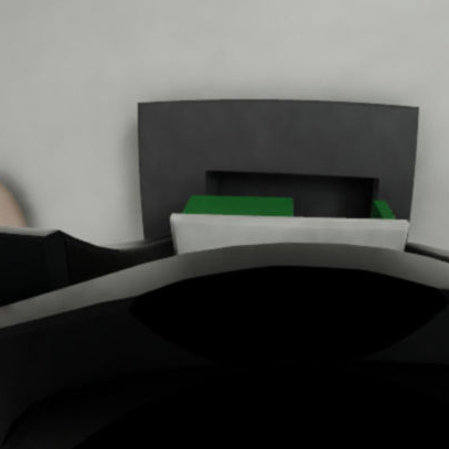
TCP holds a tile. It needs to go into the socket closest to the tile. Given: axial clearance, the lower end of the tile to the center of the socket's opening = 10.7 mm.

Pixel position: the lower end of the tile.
[286, 263]

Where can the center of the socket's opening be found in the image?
[288, 241]

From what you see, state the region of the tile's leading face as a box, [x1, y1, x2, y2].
[191, 194, 385, 316]

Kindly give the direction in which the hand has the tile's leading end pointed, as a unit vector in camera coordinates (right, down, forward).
[0.00, -0.43, 0.90]

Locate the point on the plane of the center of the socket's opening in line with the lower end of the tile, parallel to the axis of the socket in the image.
[290, 251]

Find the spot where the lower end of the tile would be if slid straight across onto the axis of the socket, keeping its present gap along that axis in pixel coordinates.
[284, 252]

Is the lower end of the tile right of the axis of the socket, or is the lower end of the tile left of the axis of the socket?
right

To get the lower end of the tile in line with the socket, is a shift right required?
no

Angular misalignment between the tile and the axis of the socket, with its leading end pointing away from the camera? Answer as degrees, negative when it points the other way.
-9

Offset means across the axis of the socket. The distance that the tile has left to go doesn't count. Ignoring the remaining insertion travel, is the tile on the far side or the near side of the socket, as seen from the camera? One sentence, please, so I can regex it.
It is on the far side.

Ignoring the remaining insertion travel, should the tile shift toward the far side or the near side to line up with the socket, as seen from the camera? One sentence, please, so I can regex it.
It should shift toward the near side.

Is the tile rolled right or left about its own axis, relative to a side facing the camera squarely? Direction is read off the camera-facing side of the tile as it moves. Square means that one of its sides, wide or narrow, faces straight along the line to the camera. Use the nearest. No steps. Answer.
right

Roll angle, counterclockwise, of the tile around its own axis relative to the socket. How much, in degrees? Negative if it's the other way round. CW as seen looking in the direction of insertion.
-1

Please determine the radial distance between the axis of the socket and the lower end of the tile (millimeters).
3.9
